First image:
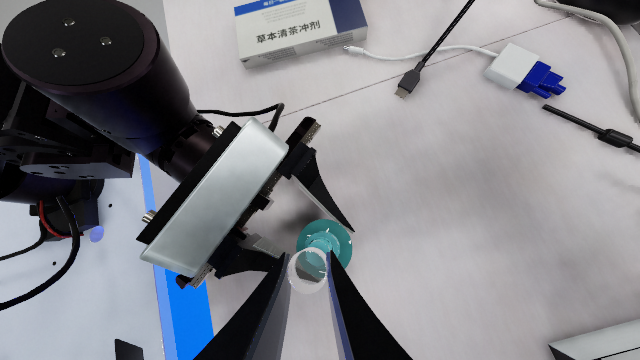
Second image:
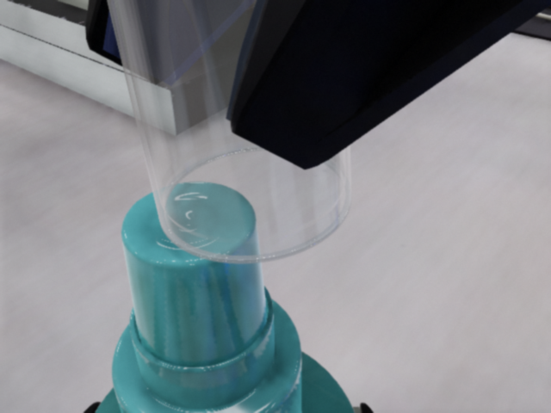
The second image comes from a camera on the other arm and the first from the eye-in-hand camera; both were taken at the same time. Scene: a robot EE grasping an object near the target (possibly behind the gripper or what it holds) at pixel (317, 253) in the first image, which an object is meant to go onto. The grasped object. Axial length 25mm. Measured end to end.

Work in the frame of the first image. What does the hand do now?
Swing the object's tail end 3° to the left and 3° toward the bottom of the picture, pivoting on its leading end. Shift the object 3.2 mm to the right and 6.4 mm toward the top of the picture. Then push it straight on.
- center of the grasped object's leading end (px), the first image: (311, 265)
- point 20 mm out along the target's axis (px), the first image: (312, 258)
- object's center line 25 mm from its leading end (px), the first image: (307, 271)
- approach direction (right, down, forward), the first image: [0.11, 0.23, 0.97]
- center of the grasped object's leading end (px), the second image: (254, 197)
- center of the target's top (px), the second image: (188, 217)
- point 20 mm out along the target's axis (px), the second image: (165, 33)
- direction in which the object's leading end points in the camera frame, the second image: [0.08, 0.80, 0.60]
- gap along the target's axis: 1.8 mm
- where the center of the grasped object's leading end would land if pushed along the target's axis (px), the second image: (255, 210)
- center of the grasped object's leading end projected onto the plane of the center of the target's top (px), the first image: (312, 265)
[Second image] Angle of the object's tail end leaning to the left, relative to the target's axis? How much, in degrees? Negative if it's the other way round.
5
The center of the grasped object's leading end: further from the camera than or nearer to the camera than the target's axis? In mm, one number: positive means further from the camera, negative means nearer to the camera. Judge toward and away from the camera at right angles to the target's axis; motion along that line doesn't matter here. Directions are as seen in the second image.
0.3
